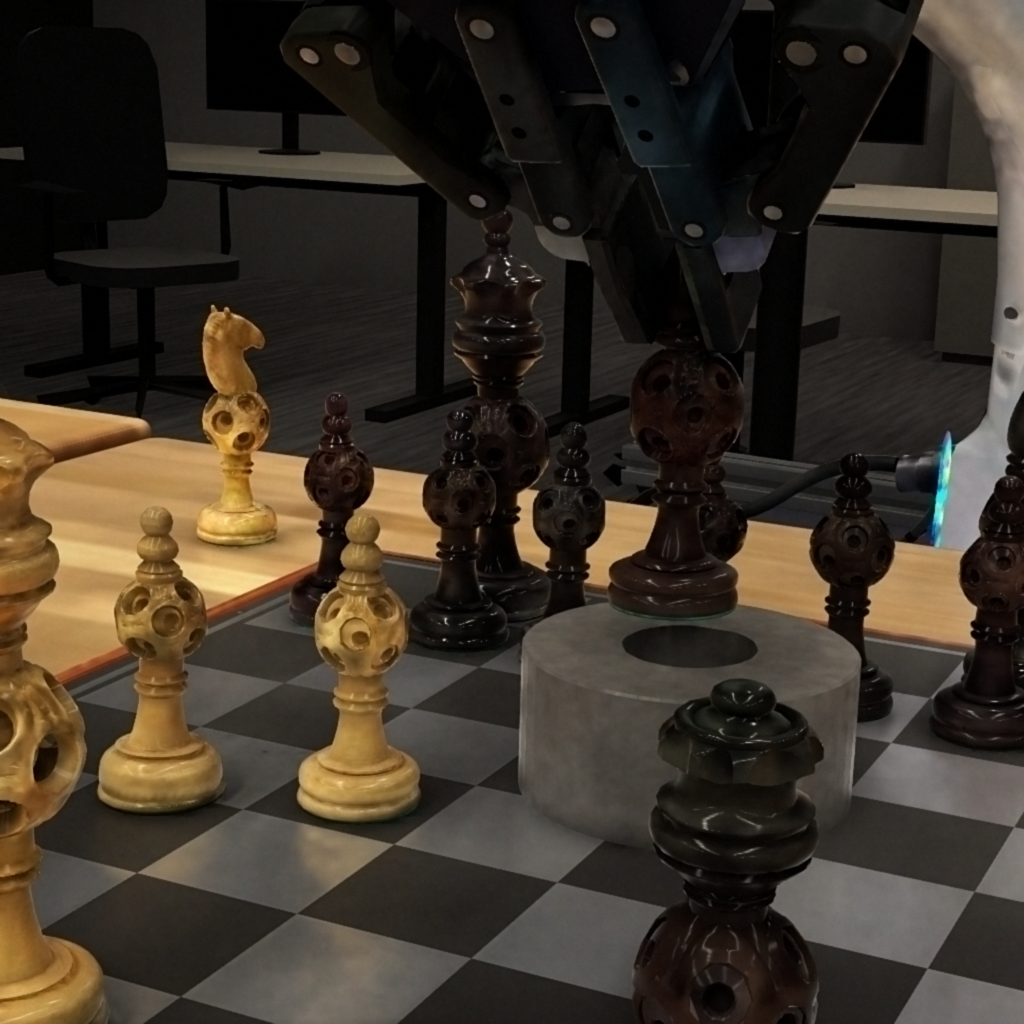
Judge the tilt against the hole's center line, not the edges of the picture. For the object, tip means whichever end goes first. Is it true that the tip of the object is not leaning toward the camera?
No
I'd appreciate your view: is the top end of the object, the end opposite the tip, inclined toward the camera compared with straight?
No
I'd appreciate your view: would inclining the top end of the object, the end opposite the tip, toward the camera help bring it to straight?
Yes
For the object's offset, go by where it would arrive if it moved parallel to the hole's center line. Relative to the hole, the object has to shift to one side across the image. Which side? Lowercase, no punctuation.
right
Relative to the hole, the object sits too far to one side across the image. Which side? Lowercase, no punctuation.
left
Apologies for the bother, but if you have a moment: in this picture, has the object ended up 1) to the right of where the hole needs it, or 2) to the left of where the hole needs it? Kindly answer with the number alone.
2
